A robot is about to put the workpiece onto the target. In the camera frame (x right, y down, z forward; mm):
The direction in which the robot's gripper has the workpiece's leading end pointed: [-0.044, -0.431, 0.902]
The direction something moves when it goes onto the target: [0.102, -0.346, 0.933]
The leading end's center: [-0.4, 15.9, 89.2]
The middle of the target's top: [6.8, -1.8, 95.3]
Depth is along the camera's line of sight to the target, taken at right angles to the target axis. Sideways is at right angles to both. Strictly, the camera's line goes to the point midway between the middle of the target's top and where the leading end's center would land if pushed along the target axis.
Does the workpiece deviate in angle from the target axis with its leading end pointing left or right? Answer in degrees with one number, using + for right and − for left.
-9
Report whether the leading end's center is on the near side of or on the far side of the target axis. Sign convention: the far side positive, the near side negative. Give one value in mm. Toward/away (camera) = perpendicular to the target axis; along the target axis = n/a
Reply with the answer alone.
15.1
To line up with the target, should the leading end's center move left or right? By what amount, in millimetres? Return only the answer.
Right, 3.9 mm
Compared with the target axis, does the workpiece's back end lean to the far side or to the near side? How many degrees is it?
Far side, 4°
